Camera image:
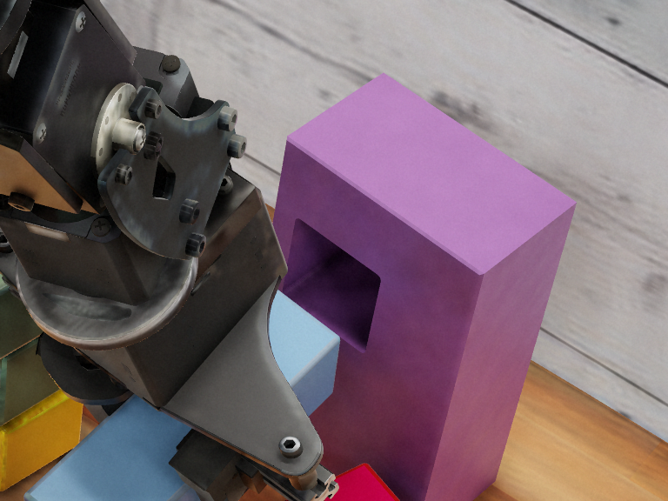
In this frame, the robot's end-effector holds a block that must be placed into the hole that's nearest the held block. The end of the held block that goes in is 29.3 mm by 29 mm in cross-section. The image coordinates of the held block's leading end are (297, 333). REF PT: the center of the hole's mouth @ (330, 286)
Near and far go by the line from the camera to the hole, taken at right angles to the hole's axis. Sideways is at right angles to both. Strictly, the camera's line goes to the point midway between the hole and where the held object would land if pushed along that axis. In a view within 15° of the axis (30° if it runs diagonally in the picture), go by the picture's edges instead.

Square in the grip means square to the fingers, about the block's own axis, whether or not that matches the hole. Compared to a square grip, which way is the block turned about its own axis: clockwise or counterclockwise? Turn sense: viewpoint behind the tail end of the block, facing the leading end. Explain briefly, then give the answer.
Across its leading end, its midline runs from (256, 301) to (339, 364)
Square in the fingers, that would run from (256, 304) to (339, 362)
So it's rolled about 5° clockwise
So: Clockwise
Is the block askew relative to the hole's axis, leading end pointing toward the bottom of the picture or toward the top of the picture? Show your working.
Leading end at (297, 333)
50 mm back along its center line: (171, 455)
If it were straight, that would be at (167, 428)
The difference has a component of 23.4 px toward the bottom of the picture
At about 3.91 px/mm, that's 23.4 / 3.91 = 6.0 mm
Its tail end leans asin(6.0 / 50) = 7° that way, so its leading end points toward the top of the picture
So: Up
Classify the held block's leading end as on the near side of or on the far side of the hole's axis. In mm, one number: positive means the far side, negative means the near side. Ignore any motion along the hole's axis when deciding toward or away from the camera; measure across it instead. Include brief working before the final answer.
Leading end at (297, 333), hole at (330, 286)
Gap along the axis ≈ 11.0 mm
Pushed straight in, it lands at (324, 313)
Its miss has a component of 21.2 px to the far side
Scale that way ≈ 2.19 px/mm
Offset = 21.2 / 2.19 = 9.7 mm
So: +9.7
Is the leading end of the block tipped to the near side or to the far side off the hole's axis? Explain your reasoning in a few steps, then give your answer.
Leading end at (297, 333)
50 mm back along its center line: (171, 455)
If it were straight, that would be at (167, 428)
The difference has a component of 16.3 px to the far side
At about 2.02 px/mm, that's 16.3 / 2.02 = 8.1 mm
Its tail end leans asin(8.1 / 50) = 9° that way, so its leading end points to the near side
So: Near side
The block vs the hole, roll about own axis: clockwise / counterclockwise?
Clockwise
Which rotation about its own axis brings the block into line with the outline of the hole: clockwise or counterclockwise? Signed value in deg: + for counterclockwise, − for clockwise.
+5
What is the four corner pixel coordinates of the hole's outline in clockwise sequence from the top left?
(295, 216), (381, 277), (364, 355), (281, 294)
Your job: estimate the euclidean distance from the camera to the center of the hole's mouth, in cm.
63.1 cm
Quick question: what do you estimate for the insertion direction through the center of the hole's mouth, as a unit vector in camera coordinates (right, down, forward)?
[0.65, -0.47, 0.60]
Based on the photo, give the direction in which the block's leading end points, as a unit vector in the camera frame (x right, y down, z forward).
[0.64, -0.61, 0.46]
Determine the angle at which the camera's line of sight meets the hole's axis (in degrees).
54°
